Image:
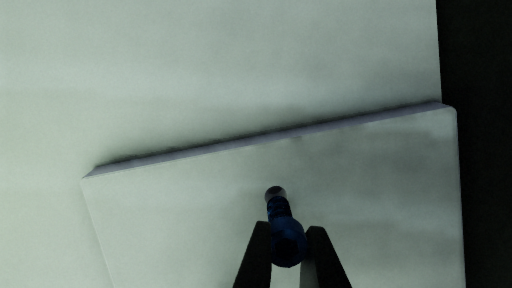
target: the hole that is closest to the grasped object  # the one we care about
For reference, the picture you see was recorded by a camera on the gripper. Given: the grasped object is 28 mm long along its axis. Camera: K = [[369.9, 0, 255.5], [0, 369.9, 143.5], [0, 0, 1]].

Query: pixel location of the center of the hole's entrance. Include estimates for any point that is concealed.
[276, 196]
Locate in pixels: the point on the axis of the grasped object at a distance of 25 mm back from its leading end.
[285, 242]
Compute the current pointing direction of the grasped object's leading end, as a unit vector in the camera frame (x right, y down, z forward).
[-0.03, -0.28, 0.96]
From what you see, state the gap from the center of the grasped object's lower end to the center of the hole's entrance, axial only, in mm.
17 mm
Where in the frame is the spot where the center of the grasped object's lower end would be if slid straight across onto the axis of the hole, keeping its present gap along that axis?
[280, 214]
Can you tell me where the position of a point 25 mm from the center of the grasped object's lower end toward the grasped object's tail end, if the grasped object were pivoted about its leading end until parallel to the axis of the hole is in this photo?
[285, 240]
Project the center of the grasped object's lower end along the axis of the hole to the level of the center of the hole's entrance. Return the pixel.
[274, 188]
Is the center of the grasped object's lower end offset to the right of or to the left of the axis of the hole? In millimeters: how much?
0 mm
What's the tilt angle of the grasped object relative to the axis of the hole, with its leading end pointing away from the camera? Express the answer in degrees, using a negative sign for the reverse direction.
-2
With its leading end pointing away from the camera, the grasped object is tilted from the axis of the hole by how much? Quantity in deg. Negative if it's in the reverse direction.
-2
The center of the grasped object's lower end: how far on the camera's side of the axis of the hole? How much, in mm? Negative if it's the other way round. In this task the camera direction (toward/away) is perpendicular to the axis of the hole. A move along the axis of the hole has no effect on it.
3
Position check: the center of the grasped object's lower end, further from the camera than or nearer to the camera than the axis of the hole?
Nearer
